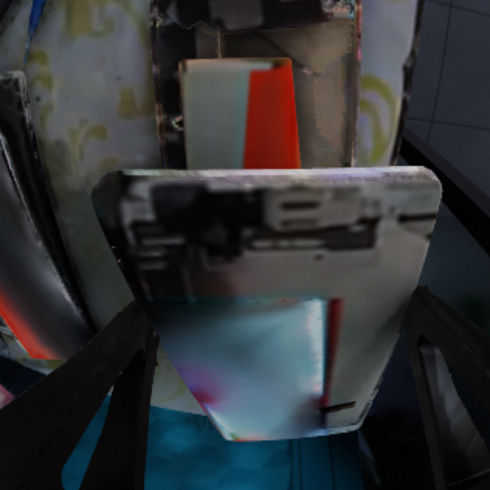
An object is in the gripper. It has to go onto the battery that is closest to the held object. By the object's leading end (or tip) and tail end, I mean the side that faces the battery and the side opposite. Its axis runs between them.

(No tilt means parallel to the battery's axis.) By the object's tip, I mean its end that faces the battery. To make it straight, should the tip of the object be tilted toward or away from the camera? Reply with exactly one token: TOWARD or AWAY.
AWAY

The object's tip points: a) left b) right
a

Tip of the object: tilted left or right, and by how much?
Left by 4.1°

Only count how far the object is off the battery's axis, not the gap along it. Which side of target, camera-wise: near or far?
Far.

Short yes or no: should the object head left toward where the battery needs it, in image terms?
Yes

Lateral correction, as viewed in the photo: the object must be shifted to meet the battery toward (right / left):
Left
